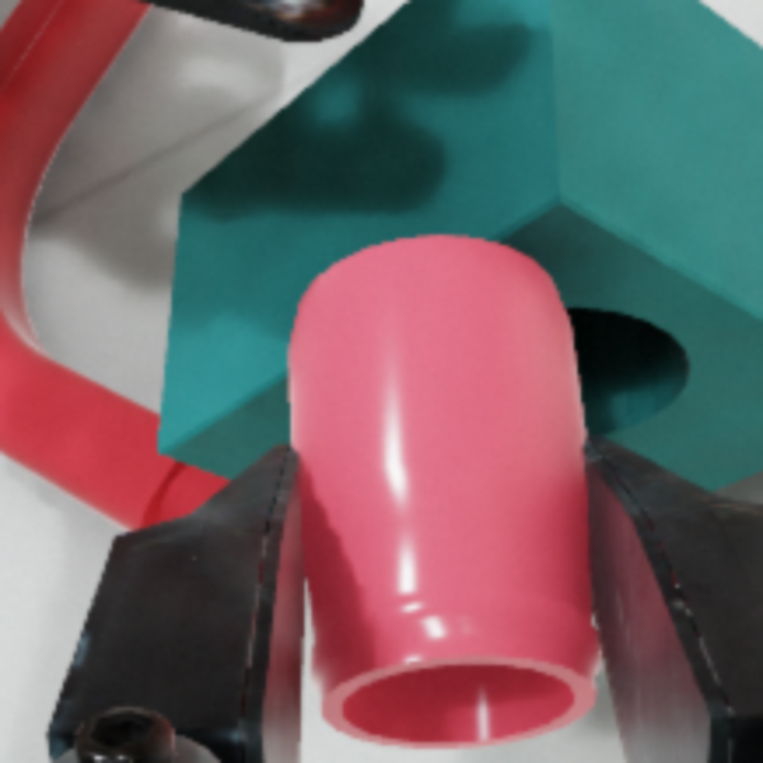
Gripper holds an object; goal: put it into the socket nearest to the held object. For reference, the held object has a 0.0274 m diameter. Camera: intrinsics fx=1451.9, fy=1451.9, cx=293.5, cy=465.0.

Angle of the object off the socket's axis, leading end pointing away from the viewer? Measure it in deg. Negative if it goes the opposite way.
1.2
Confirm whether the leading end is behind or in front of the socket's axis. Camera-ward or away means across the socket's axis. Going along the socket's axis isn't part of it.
in front
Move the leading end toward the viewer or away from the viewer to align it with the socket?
away
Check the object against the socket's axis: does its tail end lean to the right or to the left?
right
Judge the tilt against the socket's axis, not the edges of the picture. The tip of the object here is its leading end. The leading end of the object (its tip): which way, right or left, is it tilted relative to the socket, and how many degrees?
Left, 3.6°
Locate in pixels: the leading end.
(426, 304)
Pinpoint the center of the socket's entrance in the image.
(555, 379)
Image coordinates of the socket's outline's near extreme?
(558, 307)
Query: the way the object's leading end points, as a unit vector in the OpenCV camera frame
[-0.02, -0.87, 0.48]
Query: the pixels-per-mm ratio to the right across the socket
9.2
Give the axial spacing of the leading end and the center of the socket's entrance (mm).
1.7
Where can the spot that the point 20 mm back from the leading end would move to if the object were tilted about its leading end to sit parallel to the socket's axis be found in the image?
(426, 483)
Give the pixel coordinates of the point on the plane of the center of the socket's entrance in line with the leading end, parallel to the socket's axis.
(426, 290)
